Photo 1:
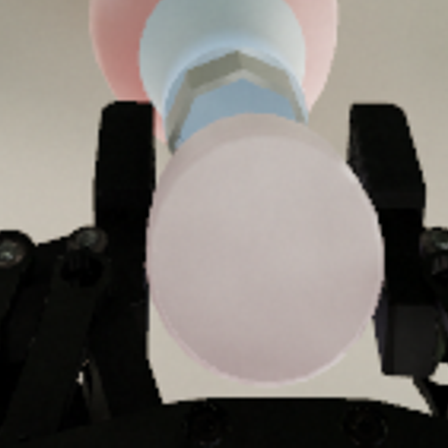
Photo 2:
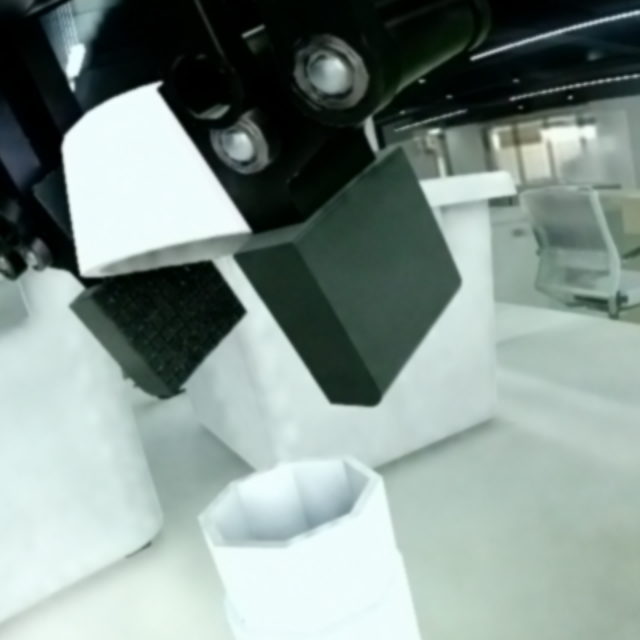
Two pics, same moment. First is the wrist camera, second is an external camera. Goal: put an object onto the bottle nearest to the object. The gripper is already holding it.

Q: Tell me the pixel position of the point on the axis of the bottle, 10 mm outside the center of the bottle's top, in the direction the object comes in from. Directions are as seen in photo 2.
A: [267, 426]

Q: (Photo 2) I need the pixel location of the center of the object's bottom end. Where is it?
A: [213, 249]

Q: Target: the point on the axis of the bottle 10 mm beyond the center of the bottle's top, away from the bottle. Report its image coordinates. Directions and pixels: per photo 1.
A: [245, 165]

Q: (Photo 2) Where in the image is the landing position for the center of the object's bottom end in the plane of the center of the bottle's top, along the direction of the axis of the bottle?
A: [284, 498]

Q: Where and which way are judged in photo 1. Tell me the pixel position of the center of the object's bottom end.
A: [257, 226]

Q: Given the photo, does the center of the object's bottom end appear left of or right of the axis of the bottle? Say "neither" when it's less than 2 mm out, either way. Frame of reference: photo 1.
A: neither

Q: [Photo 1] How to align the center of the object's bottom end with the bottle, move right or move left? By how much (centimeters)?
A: Right, 0.03 cm

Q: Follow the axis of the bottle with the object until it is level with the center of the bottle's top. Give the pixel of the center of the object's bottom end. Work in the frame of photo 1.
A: [240, 147]

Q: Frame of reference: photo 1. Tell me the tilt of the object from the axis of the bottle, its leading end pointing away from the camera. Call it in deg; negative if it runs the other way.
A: +9

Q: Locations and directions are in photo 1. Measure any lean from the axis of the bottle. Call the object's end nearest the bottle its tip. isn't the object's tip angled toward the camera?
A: no

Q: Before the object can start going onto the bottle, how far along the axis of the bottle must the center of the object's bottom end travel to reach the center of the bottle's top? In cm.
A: 3.23 cm

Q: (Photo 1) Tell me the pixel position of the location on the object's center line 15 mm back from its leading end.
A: [264, 255]

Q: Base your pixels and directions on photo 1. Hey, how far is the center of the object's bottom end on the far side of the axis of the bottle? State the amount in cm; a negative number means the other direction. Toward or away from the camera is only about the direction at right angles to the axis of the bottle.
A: +0.04

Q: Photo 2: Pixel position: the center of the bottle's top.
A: [287, 496]

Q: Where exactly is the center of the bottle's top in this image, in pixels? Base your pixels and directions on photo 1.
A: [241, 144]
